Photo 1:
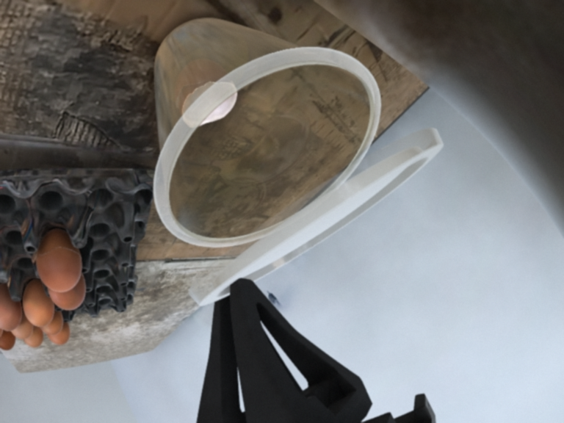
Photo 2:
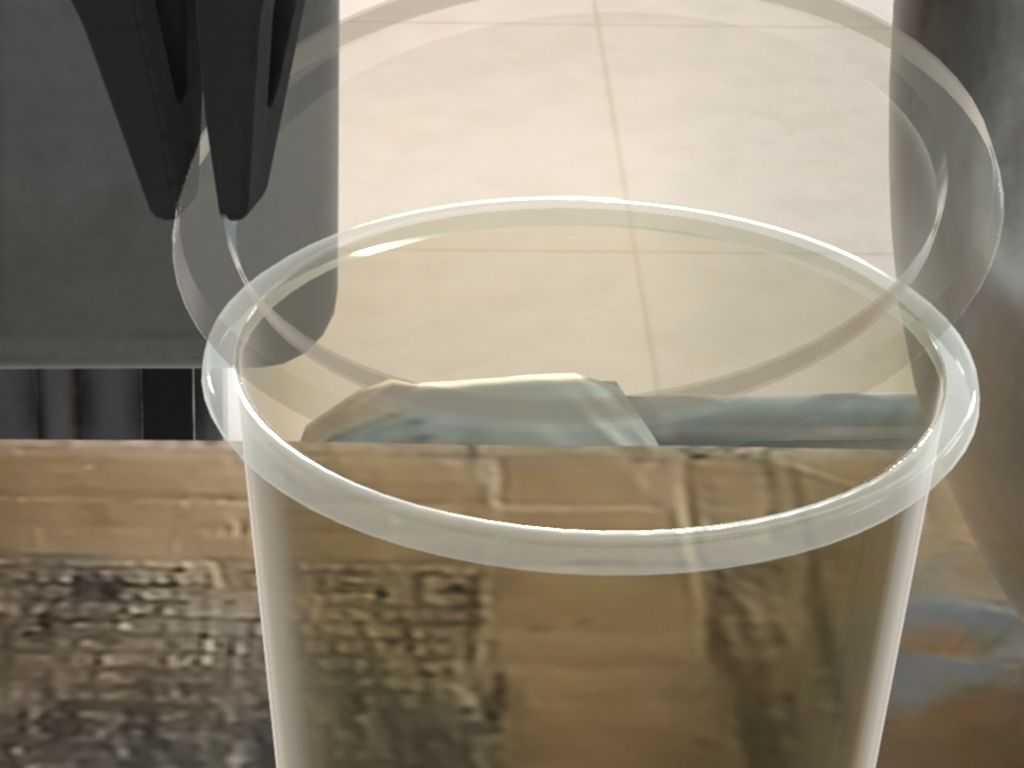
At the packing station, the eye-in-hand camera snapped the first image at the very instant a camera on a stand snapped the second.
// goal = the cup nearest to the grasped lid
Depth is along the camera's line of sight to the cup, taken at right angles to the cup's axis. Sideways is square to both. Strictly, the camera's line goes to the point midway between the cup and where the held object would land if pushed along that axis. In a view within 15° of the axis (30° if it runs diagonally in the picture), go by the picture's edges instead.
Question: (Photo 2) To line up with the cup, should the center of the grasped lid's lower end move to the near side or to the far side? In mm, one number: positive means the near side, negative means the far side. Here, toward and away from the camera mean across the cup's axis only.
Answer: -4.2

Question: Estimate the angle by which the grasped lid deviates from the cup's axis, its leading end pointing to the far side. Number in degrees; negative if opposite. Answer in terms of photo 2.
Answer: 11

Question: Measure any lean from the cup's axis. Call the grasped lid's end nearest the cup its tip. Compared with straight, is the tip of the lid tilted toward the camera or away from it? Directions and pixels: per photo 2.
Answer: The tip is tilted 11° away from the camera.

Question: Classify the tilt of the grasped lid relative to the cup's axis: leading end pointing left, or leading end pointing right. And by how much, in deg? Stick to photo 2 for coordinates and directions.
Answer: 5 deg right

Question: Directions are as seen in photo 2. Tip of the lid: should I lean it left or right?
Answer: Left.
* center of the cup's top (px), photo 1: x=286, y=173
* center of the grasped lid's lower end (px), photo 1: x=319, y=222
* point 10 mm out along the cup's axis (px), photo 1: x=298, y=190
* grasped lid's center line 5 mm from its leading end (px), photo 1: x=326, y=232
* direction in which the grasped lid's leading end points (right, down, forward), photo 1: [-0.52, -0.82, 0.22]
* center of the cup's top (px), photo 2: x=591, y=353
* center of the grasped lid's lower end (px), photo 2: x=585, y=205
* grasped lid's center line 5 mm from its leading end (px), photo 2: x=583, y=175
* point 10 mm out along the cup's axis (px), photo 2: x=594, y=289
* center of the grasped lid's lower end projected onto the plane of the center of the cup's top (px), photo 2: x=578, y=366
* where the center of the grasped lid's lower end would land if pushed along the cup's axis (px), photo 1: x=288, y=178
